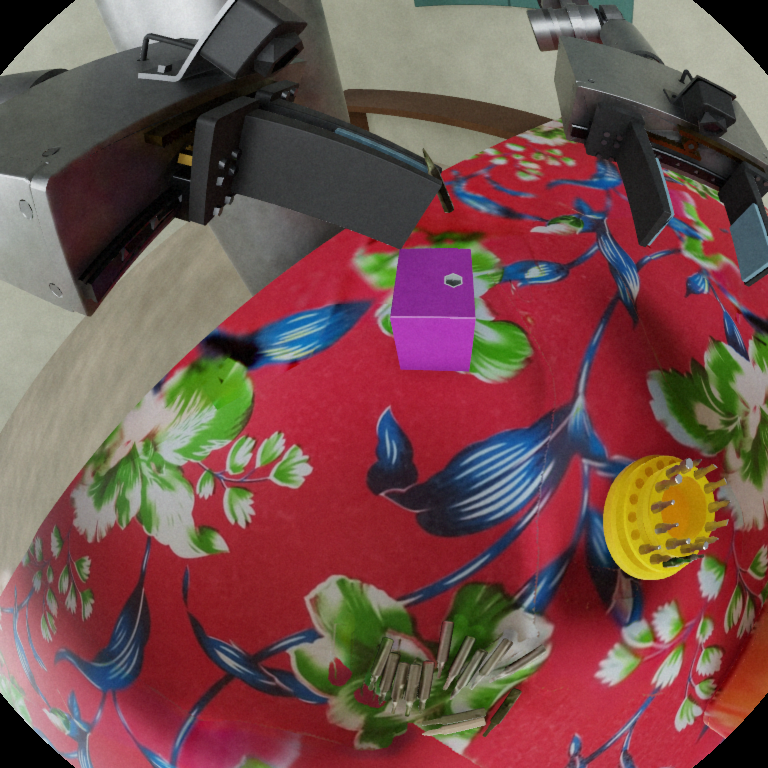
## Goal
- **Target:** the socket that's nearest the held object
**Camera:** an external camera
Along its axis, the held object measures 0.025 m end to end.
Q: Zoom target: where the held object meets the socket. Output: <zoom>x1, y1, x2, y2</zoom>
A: <zoom>380, 90, 610, 320</zoom>
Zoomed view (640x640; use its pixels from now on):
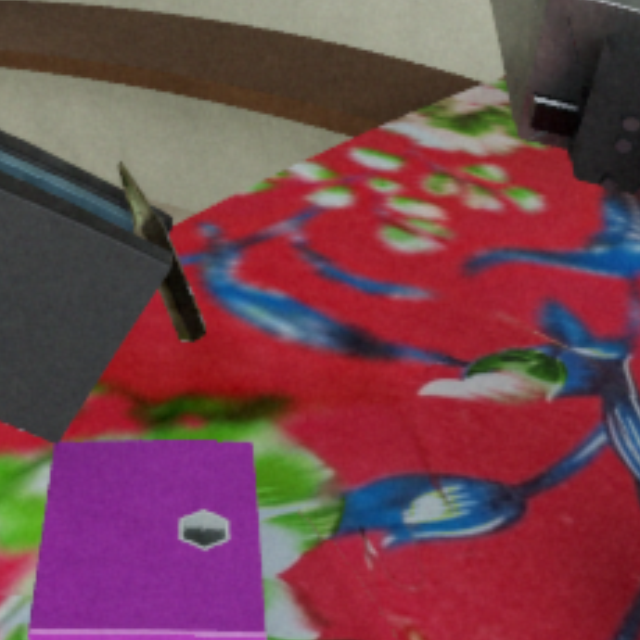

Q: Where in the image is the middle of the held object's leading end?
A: (193, 335)

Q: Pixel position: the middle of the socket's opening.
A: (204, 529)

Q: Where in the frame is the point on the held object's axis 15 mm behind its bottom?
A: (152, 235)

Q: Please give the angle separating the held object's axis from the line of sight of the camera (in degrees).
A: 65

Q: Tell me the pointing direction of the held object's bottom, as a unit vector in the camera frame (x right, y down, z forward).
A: [0.43, 0.54, 0.72]

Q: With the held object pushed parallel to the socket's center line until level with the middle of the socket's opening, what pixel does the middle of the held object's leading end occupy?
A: (196, 508)

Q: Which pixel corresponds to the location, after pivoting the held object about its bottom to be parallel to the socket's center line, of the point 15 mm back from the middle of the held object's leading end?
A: (190, 234)

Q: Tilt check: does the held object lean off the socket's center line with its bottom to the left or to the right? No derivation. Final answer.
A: right

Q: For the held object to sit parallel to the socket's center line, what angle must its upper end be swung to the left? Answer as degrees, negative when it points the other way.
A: -18

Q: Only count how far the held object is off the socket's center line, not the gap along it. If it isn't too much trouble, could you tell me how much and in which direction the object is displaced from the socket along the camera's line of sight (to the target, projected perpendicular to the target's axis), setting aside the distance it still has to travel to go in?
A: 4.5 mm away from the camera

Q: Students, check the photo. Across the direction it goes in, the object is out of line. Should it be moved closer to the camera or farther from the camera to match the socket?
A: Closer

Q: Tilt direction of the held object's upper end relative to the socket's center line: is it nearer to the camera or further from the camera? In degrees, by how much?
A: 5 degrees further

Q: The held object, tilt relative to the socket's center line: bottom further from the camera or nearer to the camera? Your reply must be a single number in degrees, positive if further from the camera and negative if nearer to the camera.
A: -5

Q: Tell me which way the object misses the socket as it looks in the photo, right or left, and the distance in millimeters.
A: Left, 1.2 millimeters

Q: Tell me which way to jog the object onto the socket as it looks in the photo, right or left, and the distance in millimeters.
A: Right, 1.2 millimeters

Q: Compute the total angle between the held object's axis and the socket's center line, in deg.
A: 19
